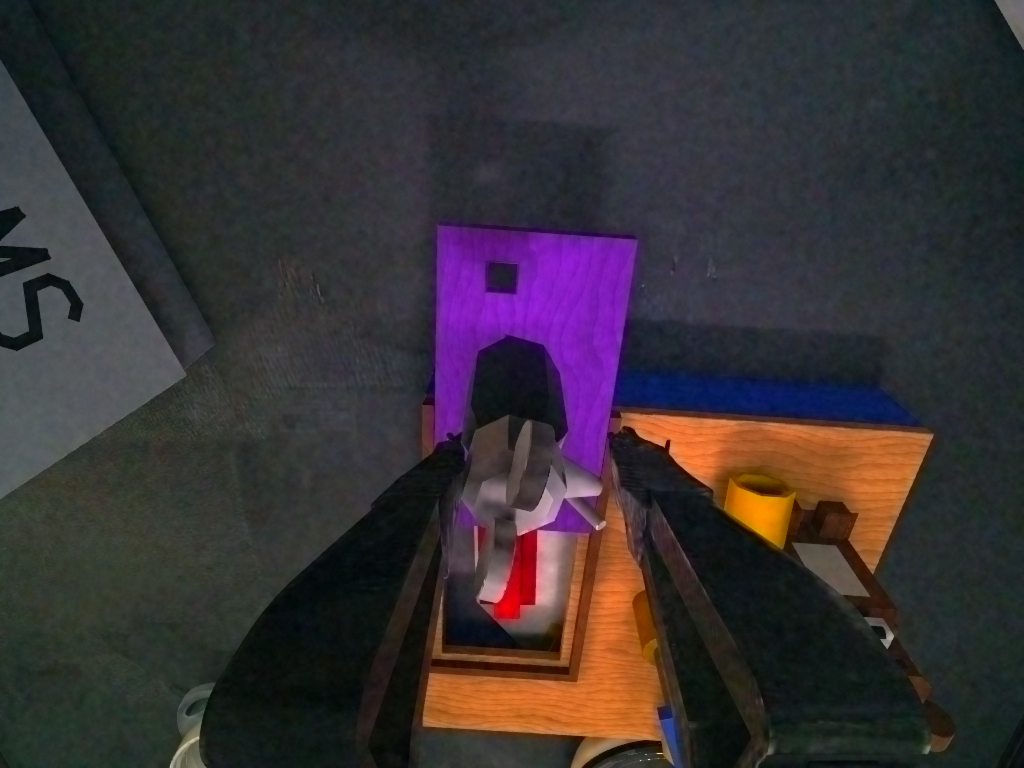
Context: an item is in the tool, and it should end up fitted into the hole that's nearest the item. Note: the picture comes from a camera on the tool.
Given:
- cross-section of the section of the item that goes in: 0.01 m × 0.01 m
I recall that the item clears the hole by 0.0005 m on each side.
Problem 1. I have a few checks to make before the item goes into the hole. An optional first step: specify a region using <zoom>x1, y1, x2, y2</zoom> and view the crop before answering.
<zoom>420, 250, 590, 420</zoom>
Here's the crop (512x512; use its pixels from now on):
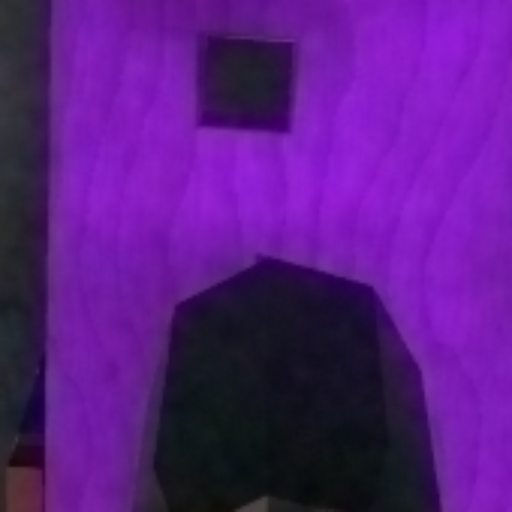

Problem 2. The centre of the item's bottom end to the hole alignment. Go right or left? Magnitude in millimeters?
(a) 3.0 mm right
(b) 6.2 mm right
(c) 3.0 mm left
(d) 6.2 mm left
d

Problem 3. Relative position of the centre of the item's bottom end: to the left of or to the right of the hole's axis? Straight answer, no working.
right

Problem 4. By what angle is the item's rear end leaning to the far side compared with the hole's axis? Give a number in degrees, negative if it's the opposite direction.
1

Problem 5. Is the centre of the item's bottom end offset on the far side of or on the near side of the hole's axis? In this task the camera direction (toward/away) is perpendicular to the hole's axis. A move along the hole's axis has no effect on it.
far side

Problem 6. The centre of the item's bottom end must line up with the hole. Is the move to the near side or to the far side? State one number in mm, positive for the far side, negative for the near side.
-15.3

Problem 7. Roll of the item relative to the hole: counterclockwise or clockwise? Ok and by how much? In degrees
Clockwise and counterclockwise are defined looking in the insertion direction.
12 deg clockwise
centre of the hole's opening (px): [247, 85]
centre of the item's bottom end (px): [284, 289]
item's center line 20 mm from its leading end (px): [284, 365]
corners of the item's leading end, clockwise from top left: [260, 248], [329, 267], [308, 330], [240, 311]
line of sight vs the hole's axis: 16 deg
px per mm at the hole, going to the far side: 7.8
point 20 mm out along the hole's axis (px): [241, 135]
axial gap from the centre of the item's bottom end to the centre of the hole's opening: 28.2 mm
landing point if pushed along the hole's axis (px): [287, 204]
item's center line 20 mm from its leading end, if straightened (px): [281, 363]
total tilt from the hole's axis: 1 deg
